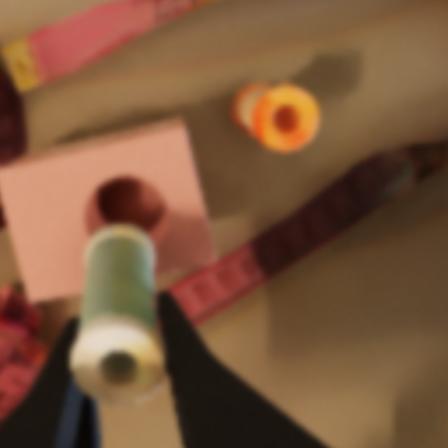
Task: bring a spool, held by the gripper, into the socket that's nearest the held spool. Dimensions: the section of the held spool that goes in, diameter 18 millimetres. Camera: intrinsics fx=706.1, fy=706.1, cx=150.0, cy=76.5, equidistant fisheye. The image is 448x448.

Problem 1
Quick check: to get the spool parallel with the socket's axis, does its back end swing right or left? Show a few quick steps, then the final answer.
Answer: Leading end at [120, 254]
50 mm back along its center line: [118, 351]
If it were straight, that would be at [102, 315]
The difference has a component of 15.5 px right
At about 5.19 px/mm, that's 15.5 / 5.19 = 3.0 mm
Its back end leans asin(3.0 / 50) = 3° that way, so its leading end points left
So: left
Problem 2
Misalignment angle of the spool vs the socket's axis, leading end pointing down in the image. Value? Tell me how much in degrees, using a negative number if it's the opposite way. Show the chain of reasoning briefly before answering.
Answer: Leading end at [120, 254]
50 mm back along its center line: [118, 351]
If it were straight, that would be at [102, 315]
The difference has a component of 37.1 px down in the image
At about 4.79 px/mm, that's 37.1 / 4.79 = 7.7 mm
Its back end leans asin(7.7 / 50) = 9° that way, so its leading end points up in the image
So: -9
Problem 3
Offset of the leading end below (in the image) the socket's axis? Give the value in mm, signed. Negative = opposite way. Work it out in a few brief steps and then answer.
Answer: Leading end at [120, 254], socket at [126, 217]
Gap along the axis ≈ 12.8 mm
Pushed straight in, it lands at [123, 244]
Its miss has a component of 26.2 px down in the image
Scale that way ≈ 3.52 px/mm
Offset = 26.2 / 3.52 = 7.4 mm
So: 7.4
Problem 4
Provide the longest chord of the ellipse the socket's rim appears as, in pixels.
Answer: 84
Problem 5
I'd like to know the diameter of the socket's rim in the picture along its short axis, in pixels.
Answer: 82
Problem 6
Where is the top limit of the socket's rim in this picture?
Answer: [126, 175]
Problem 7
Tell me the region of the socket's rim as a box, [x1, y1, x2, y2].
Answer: [84, 176, 168, 258]
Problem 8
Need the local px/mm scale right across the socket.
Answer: 3.6
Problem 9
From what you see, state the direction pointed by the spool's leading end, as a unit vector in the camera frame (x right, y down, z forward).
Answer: [-0.03, -0.14, 0.99]
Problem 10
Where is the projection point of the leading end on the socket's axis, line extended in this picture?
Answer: [123, 226]
